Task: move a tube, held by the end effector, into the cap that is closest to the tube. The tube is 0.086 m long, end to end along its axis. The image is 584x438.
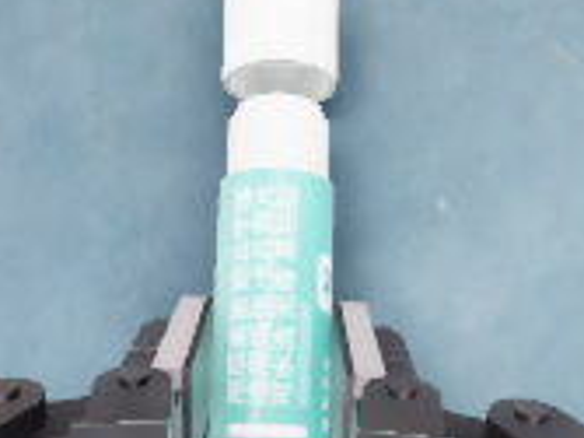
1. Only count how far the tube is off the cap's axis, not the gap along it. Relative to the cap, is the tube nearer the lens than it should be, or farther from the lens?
Nearer
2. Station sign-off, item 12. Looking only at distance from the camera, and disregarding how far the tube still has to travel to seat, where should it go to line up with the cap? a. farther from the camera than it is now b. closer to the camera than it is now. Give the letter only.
a
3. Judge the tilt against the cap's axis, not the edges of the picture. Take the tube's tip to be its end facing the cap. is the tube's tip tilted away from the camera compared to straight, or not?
yes
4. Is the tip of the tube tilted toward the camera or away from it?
away
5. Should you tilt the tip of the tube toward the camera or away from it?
toward
